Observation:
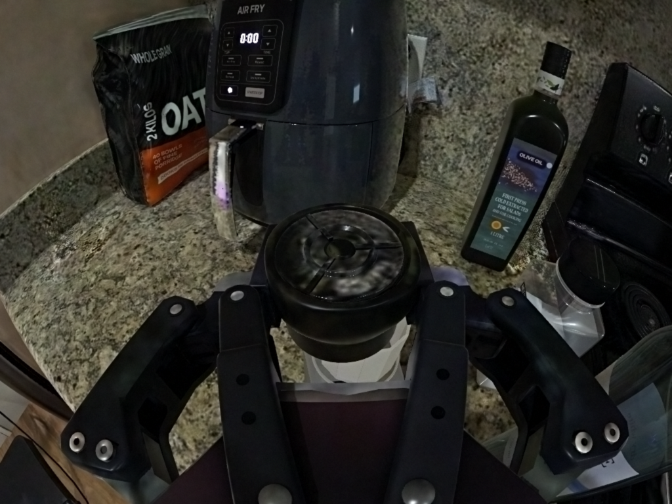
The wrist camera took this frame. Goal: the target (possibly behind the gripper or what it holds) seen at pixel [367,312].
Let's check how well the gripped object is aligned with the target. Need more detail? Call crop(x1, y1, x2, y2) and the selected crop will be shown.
crop(220, 190, 450, 420)
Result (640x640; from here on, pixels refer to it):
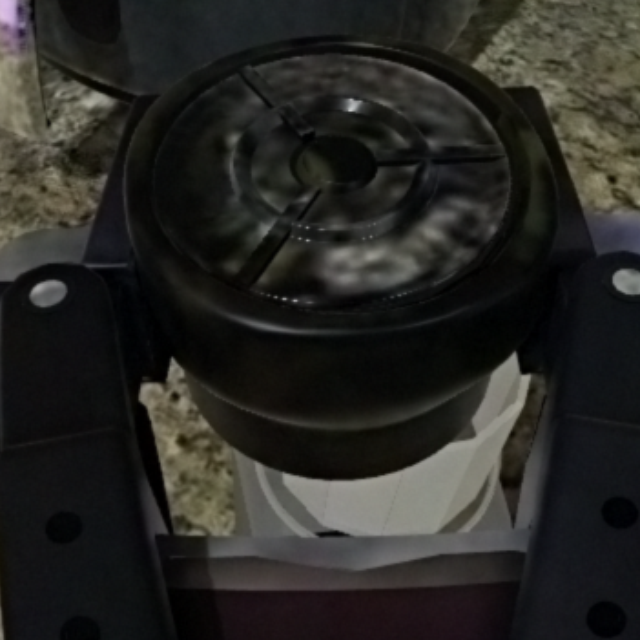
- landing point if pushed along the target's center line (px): [334, 360]
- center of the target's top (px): [409, 341]
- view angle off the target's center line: 35 degrees
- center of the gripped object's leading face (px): [336, 344]

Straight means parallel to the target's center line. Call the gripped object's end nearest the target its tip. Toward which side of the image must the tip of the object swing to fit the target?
Left

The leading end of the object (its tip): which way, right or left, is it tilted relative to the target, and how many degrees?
Right, 4°

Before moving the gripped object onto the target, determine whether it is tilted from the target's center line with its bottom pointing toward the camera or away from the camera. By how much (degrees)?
1 degree away

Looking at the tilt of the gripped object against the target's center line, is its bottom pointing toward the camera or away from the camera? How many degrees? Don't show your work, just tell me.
1 degree away
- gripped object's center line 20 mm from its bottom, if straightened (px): [348, 260]
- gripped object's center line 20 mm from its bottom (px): [335, 260]
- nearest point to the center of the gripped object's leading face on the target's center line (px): [413, 325]

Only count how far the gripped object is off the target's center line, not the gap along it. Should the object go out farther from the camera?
Yes

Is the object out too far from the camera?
No
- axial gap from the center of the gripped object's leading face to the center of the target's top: 4.5 mm
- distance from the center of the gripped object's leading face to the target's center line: 12.6 mm
